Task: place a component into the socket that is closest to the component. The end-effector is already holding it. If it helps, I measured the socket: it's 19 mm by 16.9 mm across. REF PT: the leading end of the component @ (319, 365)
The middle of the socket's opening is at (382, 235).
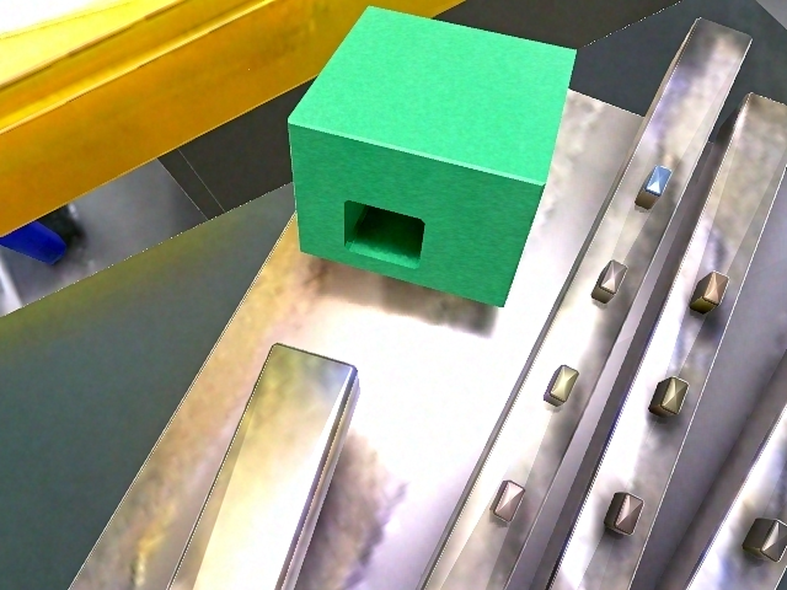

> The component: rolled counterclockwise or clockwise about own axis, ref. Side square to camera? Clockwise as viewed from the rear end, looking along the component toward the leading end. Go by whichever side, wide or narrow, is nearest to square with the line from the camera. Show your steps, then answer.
Across its leading end, its midline runs from (278, 353) to (361, 378)
Square to the camera, that would run from (278, 350) to (360, 380)
So it's rolled about 13° counterclockwise
Answer: Counterclockwise
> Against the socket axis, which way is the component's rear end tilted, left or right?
Right
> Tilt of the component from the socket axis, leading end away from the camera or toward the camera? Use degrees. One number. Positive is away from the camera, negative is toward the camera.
-11
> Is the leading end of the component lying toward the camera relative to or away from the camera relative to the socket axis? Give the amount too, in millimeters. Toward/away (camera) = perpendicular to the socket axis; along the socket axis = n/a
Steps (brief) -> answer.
Leading end at (319, 365), socket at (382, 235)
Gap along the axis ≈ 34.8 mm
Pushed straight in, it lands at (373, 248)
Its miss has a component of 15.5 px away from the camera
Scale that way ≈ 2.78 px/mm
Offset = 15.5 / 2.78 = 5.6 mm
Answer: Away, 5.6 mm
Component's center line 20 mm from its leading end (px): (283, 460)
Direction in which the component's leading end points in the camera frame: [0.29, -0.85, 0.44]
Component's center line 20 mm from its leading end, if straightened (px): (279, 453)
